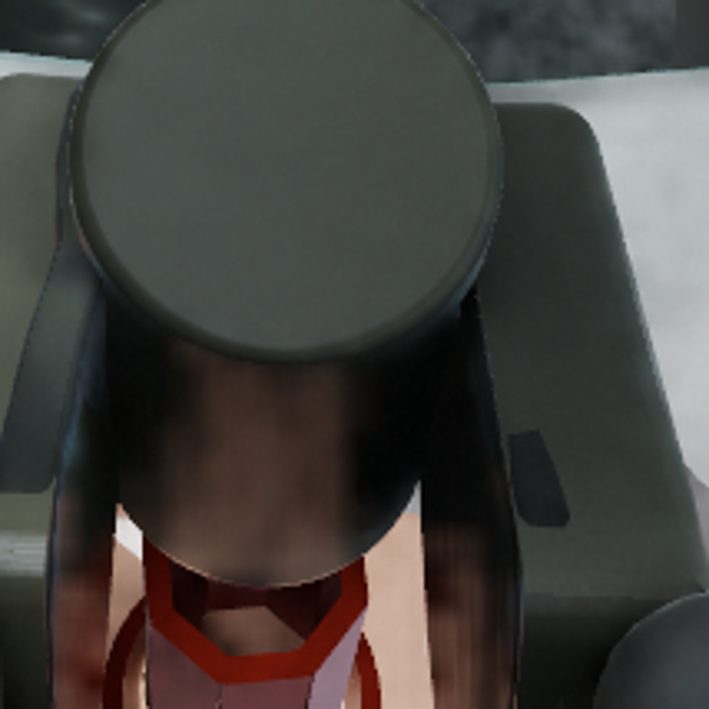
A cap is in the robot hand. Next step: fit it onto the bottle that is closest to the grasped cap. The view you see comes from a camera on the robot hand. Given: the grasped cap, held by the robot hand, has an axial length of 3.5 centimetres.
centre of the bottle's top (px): (255, 565)
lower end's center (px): (262, 418)
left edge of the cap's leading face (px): (98, 399)
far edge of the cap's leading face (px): (277, 260)
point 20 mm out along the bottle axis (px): (266, 451)
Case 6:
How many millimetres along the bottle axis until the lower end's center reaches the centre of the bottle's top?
Can't tell exactly from nearly end-on: probably 2 to 17 mm. A look from the side would help.
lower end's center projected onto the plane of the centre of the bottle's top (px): (255, 486)
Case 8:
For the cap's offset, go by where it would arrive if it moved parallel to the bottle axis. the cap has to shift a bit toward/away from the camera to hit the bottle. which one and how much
toward, 4.2 mm
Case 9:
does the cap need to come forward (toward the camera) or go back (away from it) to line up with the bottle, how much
forward, 4.2 mm
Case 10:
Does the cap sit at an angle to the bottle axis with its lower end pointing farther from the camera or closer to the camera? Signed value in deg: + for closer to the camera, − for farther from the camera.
-1
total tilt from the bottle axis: 1 deg
